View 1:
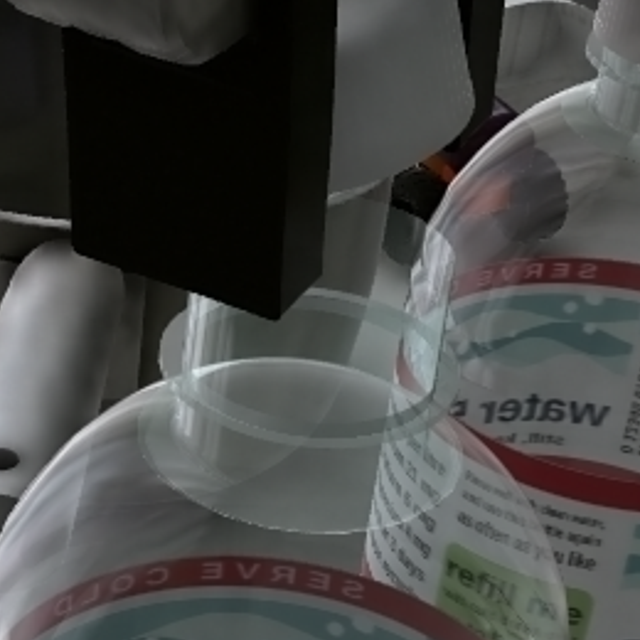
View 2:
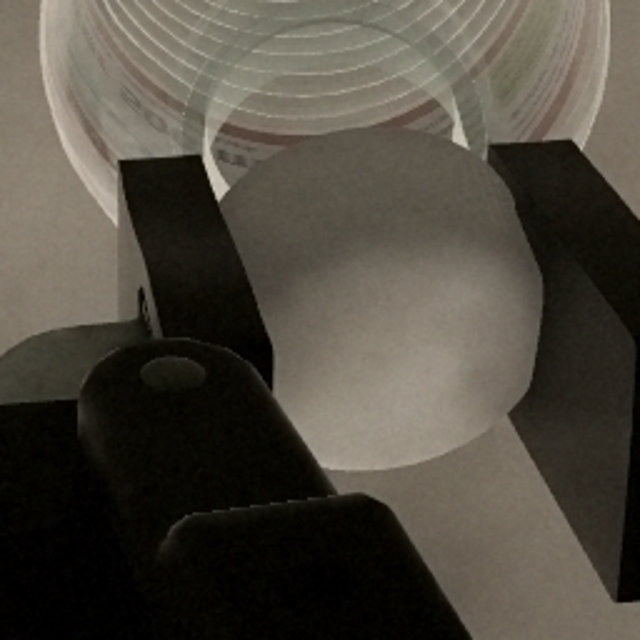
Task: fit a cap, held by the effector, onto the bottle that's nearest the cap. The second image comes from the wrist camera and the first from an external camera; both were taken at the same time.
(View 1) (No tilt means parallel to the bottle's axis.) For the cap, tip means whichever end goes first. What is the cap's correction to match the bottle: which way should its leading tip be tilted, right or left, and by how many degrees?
Left, 17 degrees
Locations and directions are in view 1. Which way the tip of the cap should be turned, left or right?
It should be turned to the left.
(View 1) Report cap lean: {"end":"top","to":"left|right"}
{"end":"top","to":"left"}
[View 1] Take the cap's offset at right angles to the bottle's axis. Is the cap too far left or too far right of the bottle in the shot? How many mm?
Left, 2 mm
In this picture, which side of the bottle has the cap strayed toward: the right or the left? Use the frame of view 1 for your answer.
It has strayed toward the left.
